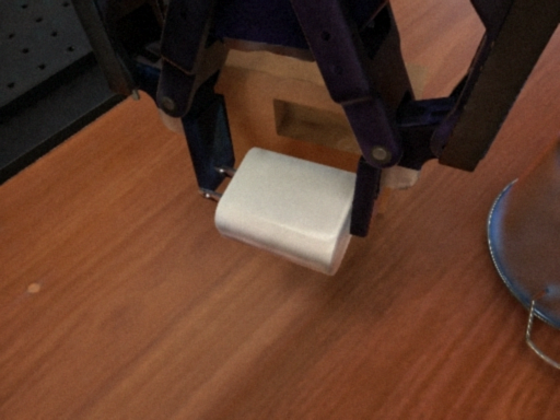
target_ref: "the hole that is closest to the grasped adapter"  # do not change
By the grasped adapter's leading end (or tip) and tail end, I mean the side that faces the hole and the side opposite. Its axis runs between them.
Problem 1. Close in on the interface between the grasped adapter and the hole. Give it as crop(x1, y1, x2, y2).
crop(200, 40, 470, 310)
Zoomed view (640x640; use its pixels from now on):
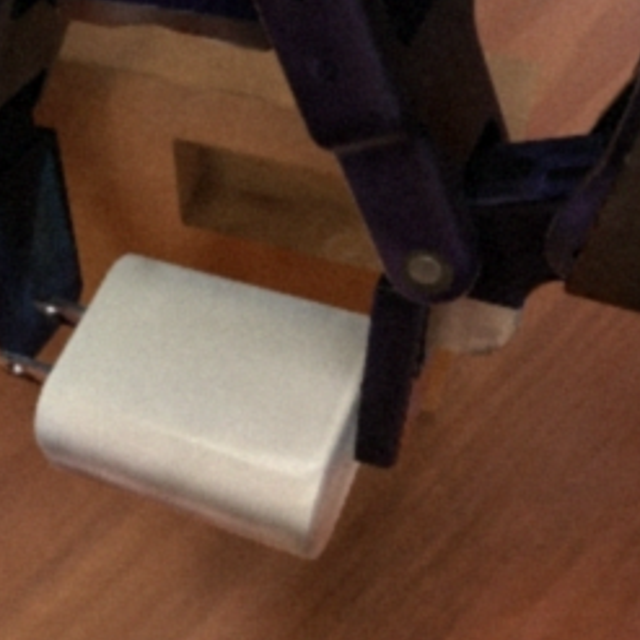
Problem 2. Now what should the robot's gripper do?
Tilt the grasped adapter's tail end 5 degrees to the right, pivoting on its leading end. Twist it 6 degrees clockwise, as seen from its tail end. Move the grasped adapter 1.9 mm further from the camera. Then push it straight in.
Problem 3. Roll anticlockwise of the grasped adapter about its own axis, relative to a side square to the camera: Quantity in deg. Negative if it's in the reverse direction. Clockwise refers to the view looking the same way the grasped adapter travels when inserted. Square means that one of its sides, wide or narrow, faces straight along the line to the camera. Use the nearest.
20
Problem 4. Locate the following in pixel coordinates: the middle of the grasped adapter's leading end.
[263, 306]
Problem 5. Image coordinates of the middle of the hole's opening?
[300, 211]
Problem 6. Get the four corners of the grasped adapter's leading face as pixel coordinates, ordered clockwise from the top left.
[134, 246], [396, 315], [394, 368], [151, 299]
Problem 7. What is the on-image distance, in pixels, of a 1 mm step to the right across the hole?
5.4
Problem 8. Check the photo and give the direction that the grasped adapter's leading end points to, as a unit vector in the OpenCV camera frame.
[0.41, -0.82, 0.40]
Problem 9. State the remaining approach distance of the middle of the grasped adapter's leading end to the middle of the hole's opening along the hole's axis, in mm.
23.4 mm
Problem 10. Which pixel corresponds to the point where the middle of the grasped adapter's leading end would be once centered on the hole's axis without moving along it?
[264, 313]
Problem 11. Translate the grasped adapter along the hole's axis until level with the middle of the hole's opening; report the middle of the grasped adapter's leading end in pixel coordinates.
[300, 204]
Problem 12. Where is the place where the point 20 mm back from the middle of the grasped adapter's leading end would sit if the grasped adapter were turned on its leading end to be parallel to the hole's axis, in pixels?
[227, 404]
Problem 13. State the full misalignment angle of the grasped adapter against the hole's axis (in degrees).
5
